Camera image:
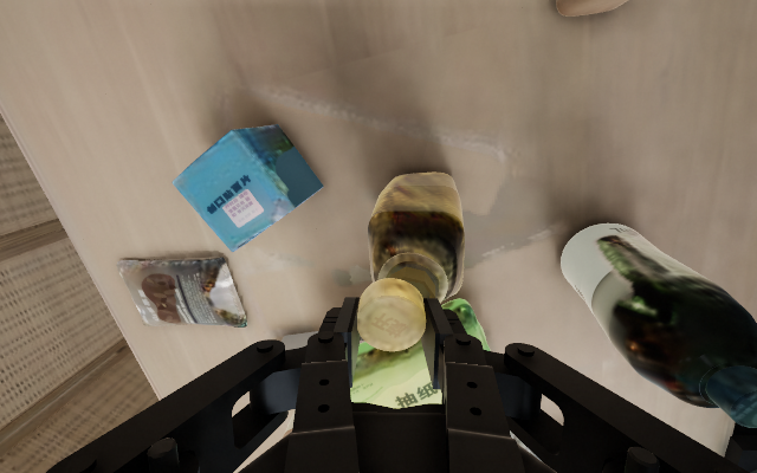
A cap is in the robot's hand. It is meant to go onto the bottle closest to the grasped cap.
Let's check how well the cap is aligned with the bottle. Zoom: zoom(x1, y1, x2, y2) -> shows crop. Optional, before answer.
zoom(320, 240, 450, 370)
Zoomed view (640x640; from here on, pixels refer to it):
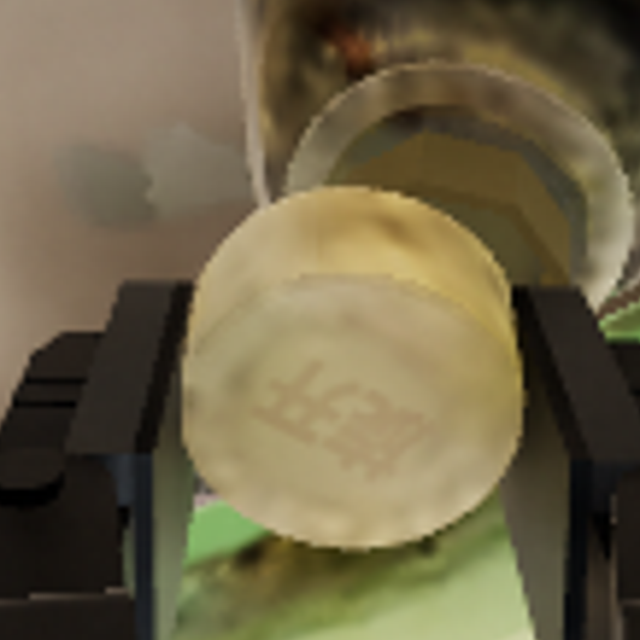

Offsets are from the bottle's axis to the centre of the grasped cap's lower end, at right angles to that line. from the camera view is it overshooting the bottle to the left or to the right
to the left

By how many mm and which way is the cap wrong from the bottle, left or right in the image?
8 mm left

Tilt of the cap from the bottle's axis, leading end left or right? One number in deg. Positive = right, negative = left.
-9

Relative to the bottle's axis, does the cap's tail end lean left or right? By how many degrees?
Right, 9°

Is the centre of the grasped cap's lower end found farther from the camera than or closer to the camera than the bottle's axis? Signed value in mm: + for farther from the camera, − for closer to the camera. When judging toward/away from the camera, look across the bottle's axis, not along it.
1

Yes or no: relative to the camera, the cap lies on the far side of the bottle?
Yes

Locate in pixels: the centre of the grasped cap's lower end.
x=350, y=322

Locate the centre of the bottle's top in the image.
x=440, y=295

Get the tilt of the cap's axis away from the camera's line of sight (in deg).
33°

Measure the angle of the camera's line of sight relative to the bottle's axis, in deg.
33°

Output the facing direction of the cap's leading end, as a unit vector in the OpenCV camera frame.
[-0.01, -0.36, 0.93]

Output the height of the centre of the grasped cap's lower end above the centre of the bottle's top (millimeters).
6 mm

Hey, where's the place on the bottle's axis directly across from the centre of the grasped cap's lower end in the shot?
x=435, y=328

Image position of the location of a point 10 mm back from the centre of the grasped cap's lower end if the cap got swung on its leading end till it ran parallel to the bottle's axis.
x=336, y=385

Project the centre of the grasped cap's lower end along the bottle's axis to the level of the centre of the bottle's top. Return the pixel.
x=358, y=288
